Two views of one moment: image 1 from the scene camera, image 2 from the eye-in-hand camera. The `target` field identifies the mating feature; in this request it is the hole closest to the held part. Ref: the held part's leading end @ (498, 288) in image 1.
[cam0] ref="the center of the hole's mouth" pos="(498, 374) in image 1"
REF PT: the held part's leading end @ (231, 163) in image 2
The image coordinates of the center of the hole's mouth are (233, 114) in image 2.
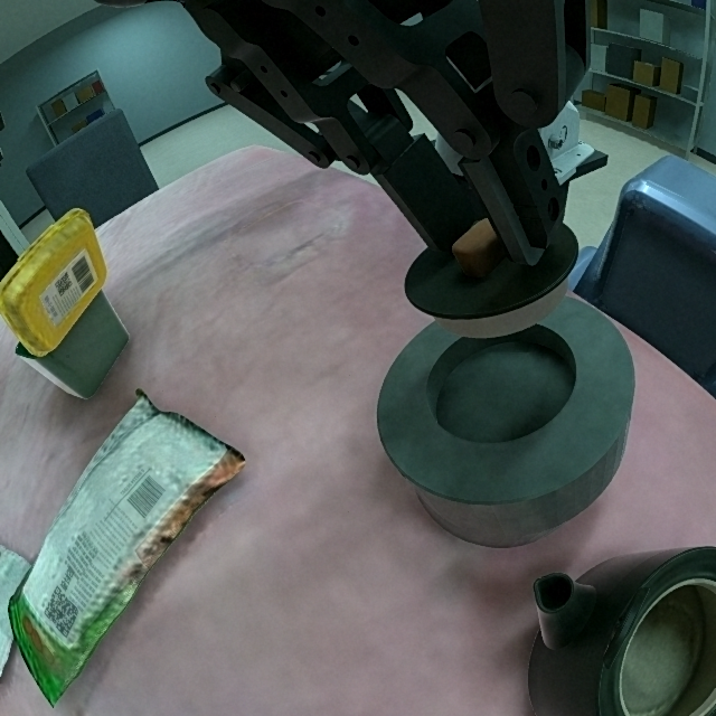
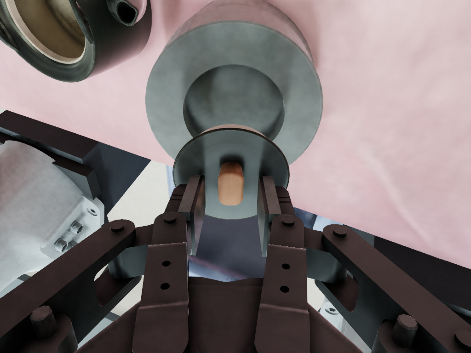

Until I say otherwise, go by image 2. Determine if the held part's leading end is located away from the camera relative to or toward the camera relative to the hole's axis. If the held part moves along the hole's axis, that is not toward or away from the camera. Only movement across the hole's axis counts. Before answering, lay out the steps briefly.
Image 2: leading end at (231, 163), hole at (233, 114)
Image 1: leading end at (498, 288), hole at (498, 374)
Let g be the gap along the axis, d the offset away from image 2's camera, and s the offset to the right in image 2
s ≈ 0.1 mm
In image 2 it looks 26.3 mm out along the axis: 0.47 g + 0.88 d = 26.3
In image 1 it looks 27.7 mm out along the axis: 0.68 g + 0.45 d + 0.58 s = 27.7
Solving: g = 32.3 mm, d = 12.6 mm
So: away

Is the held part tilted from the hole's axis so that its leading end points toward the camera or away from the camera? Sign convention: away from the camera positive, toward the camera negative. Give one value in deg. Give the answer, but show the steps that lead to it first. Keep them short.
Leading end at (231, 163)
20 mm back along its center line: (230, 187)
If it were straight, that would be at (230, 187)
The difference has a component of 0.2 px away from the camera
At about 1.52 px/mm, that's 0.2 / 1.52 = 0.1 mm
Its back end leans asin(0.1 / 20) = 0° that way
So: 0

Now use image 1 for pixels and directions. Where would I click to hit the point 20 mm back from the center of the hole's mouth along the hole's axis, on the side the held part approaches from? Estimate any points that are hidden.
(486, 337)

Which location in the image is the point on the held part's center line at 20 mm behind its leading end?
(481, 239)

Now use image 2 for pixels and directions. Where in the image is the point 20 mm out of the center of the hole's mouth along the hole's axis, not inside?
(232, 132)

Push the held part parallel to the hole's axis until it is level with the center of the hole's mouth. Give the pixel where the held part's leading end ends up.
(233, 132)

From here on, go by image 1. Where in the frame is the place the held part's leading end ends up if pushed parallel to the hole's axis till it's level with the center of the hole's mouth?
(517, 353)
